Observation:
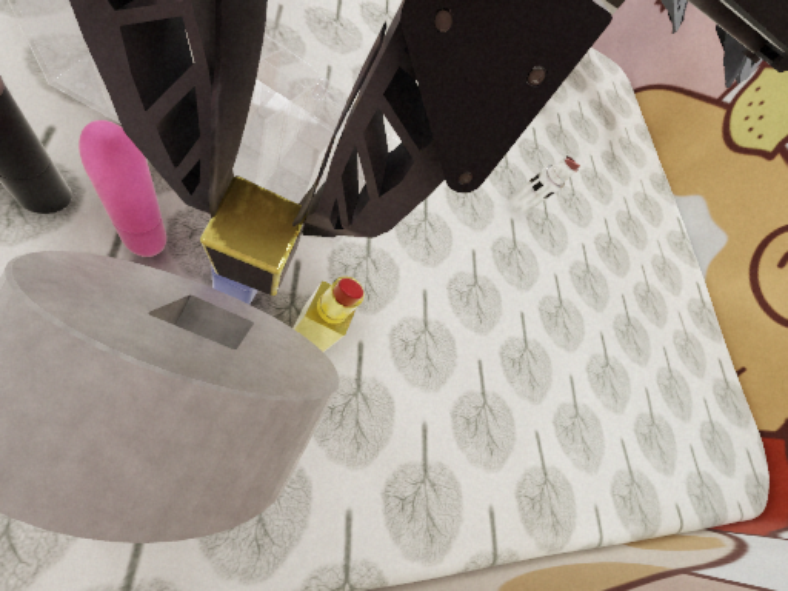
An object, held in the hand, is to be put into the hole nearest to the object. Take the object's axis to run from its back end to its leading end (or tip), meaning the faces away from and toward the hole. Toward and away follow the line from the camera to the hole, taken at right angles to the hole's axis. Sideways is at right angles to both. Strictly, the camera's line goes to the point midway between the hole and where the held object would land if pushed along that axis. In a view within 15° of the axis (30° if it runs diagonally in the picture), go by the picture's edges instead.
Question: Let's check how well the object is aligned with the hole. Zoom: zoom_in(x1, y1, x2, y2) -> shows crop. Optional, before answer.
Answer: zoom_in(70, 190, 320, 440)
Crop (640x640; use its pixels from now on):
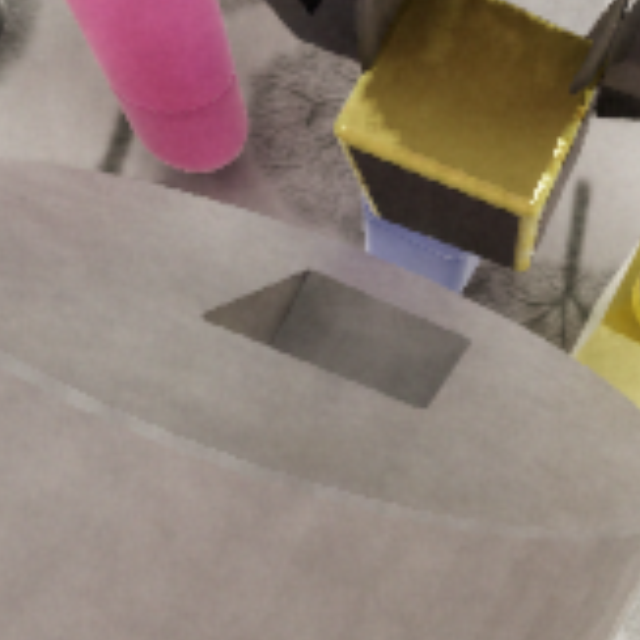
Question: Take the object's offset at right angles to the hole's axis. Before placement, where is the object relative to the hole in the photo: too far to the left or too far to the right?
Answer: It's too far to the right.
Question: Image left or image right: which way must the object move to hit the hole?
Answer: Image left
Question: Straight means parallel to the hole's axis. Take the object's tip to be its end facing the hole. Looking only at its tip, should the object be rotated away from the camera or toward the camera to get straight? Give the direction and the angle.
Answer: Away from the camera, 19°
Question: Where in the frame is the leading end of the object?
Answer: (442, 216)
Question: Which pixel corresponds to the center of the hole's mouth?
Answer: (360, 330)
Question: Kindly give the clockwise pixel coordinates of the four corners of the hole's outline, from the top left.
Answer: (195, 316), (309, 268), (472, 340), (425, 411)
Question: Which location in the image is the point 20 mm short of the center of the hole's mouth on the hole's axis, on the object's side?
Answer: (438, 179)
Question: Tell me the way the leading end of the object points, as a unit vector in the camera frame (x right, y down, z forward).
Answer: [-0.31, 0.91, -0.29]
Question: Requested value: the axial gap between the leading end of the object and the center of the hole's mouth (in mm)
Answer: 16 mm
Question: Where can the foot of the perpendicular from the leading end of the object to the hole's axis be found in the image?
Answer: (424, 207)
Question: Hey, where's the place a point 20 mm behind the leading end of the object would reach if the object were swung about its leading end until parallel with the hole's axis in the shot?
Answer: (520, 66)
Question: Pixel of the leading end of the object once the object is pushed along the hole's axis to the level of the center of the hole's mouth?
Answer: (378, 338)
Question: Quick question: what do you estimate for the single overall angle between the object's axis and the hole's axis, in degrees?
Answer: 20°
